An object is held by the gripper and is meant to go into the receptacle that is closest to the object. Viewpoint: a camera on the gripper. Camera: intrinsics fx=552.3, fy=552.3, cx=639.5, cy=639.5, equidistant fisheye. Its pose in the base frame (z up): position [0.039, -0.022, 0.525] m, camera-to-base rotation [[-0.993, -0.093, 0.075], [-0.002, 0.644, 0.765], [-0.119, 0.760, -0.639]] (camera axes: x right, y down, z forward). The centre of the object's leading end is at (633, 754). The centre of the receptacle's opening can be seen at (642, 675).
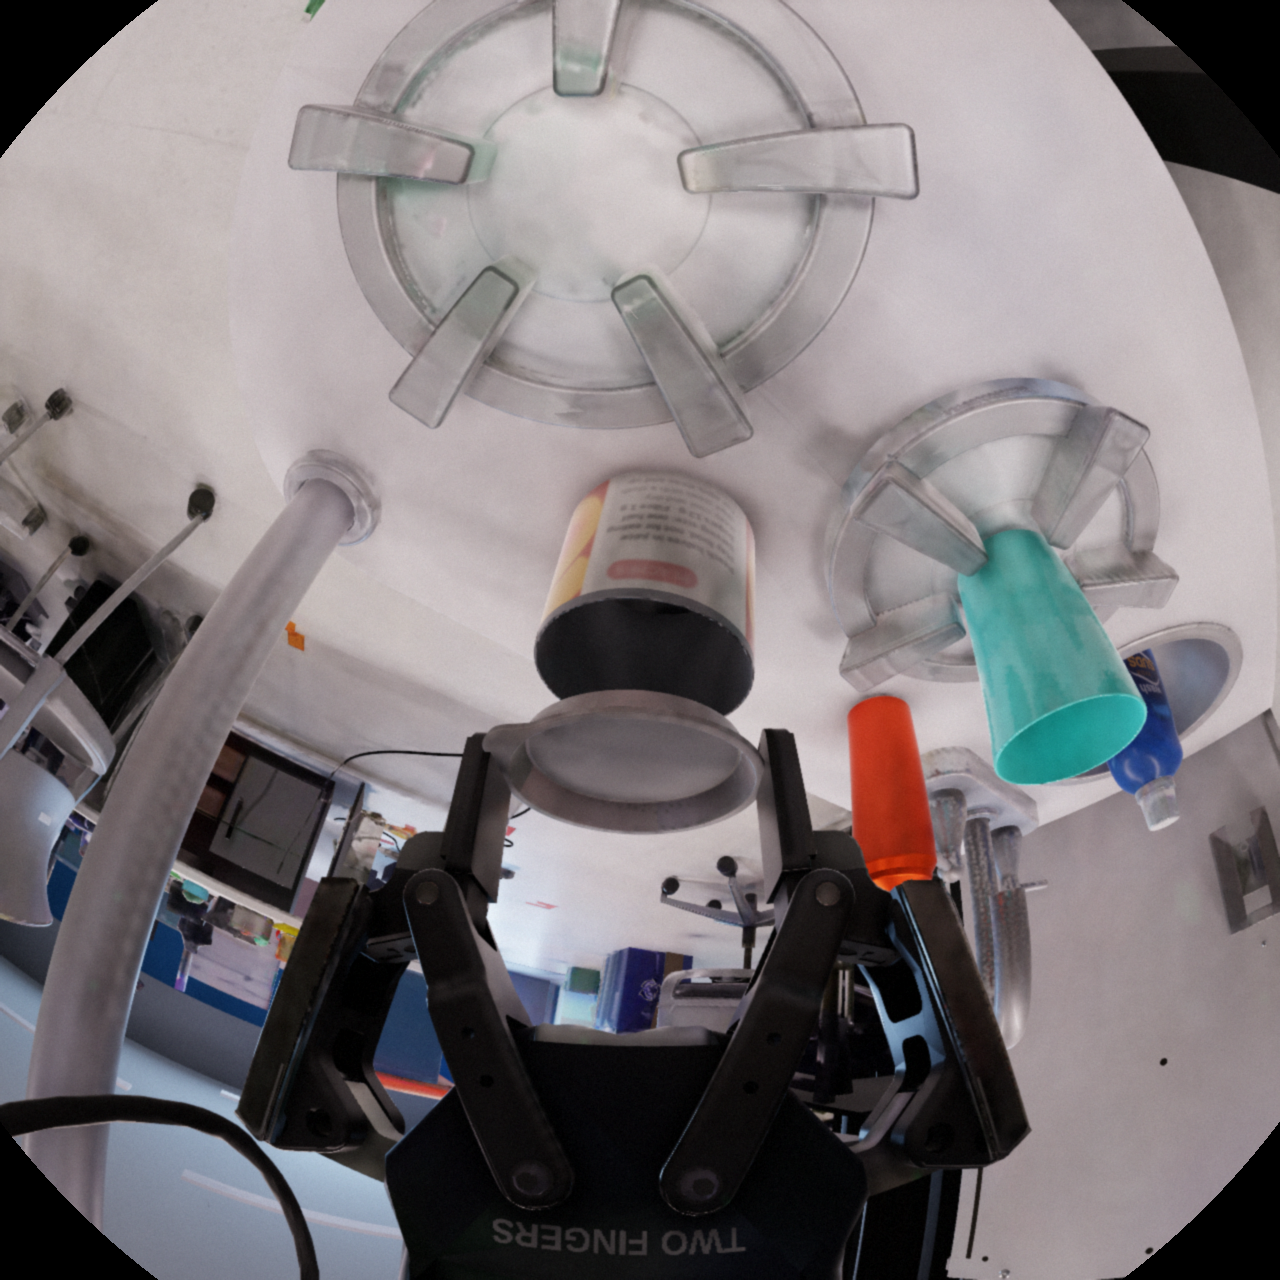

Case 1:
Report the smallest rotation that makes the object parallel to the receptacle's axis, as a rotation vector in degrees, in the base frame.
[-1, 5, 0]

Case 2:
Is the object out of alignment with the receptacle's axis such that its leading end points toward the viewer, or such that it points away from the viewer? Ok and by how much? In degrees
2° away

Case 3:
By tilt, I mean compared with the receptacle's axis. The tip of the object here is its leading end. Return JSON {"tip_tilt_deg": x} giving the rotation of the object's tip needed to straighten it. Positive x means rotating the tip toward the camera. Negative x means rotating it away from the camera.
{"tip_tilt_deg": 2}

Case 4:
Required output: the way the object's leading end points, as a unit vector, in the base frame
[0.08, 0.02, -1.00]

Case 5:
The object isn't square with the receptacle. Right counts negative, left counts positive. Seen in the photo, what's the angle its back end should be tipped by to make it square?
5°

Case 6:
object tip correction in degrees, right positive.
5

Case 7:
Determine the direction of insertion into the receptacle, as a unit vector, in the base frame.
[0.00, 0.00, -1.00]

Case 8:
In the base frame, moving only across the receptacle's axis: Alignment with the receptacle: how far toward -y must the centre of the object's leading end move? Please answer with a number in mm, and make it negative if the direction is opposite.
-0.2

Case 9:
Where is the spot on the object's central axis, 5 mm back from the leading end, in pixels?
(632, 771)

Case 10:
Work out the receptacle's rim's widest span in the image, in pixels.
214

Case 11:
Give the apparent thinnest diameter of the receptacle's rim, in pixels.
129

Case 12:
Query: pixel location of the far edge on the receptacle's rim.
(634, 729)

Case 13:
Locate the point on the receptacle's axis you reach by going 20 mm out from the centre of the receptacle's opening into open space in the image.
(633, 736)

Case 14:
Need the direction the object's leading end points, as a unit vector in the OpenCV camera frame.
[0.04, -0.75, 0.66]

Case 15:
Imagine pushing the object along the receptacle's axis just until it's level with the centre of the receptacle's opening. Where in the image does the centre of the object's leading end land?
(644, 674)

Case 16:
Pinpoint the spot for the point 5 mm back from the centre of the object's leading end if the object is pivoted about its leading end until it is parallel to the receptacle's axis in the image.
(630, 771)
